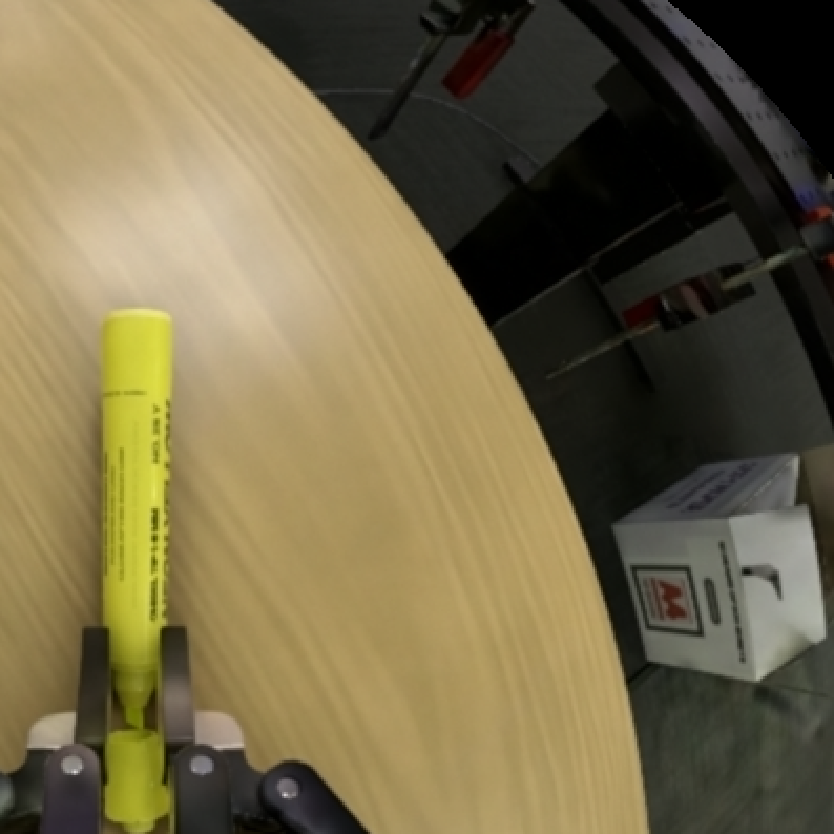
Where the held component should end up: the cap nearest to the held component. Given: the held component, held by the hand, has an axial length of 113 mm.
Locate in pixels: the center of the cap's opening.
x=130, y=736

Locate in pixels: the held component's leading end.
x=137, y=728

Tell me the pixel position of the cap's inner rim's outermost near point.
x=130, y=742

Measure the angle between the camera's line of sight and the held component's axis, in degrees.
64 degrees

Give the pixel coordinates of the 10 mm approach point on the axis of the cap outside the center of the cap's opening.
x=126, y=701

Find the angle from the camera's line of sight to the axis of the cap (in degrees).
76 degrees

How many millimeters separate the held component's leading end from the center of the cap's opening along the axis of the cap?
1 mm

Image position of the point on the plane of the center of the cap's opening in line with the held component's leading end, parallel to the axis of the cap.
x=137, y=731

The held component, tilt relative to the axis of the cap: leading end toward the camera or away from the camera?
away

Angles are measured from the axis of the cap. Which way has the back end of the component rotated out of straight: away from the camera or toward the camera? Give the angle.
Toward the camera, 12°

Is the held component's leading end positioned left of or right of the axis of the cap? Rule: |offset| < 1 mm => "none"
right

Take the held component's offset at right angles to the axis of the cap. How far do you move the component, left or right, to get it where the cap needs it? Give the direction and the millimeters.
2 mm left

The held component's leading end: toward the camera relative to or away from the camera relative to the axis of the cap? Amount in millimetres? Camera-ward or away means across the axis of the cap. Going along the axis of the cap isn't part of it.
Hard to tell from this view: probably between 2 mm toward and 9 mm away. I'd look again from closer, or from another side.

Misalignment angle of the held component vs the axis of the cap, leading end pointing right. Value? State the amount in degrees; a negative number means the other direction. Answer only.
-5

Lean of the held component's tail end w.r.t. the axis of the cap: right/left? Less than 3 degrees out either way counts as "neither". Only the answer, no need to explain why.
right
